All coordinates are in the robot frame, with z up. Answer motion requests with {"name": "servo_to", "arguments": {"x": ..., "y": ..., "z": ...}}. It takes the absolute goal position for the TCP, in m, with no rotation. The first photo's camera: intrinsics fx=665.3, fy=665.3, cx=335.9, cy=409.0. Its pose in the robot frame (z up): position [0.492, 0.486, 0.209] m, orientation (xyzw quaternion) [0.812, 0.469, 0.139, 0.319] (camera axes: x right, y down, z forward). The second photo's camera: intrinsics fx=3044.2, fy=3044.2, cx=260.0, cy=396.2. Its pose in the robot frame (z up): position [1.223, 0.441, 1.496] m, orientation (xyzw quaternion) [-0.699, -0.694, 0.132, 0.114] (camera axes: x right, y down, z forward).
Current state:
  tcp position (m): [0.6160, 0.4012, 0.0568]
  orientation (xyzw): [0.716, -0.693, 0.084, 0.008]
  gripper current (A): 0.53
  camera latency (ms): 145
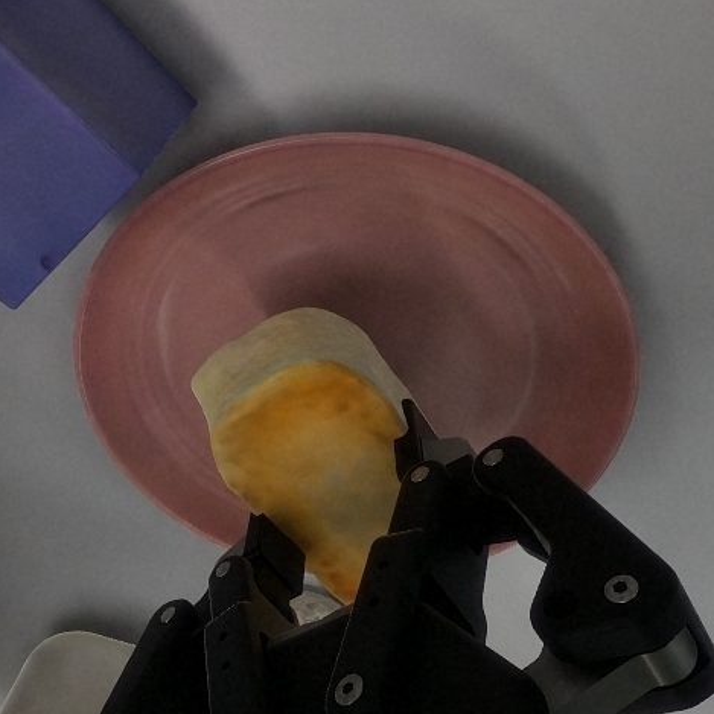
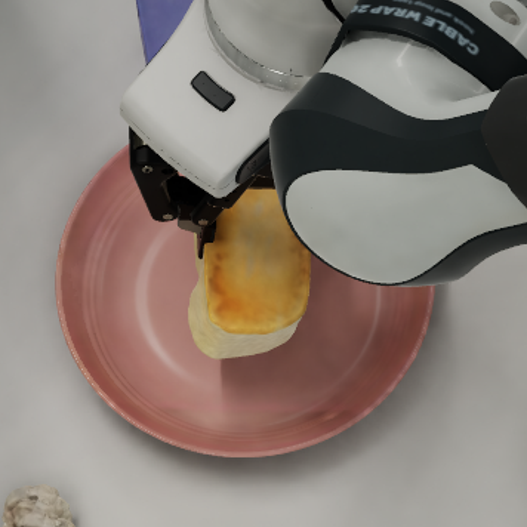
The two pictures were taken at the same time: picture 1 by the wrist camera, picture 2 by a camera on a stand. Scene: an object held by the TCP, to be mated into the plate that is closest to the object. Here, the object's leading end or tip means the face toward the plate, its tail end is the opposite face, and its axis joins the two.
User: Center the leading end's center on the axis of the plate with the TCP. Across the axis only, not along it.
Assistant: {"name": "servo_to", "arguments": {"x": 0.6171, "y": 0.4010, "z": 0.0568}}

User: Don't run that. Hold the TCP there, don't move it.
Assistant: {"name": "servo_to", "arguments": {"x": 0.6160, "y": 0.4012, "z": 0.0568}}
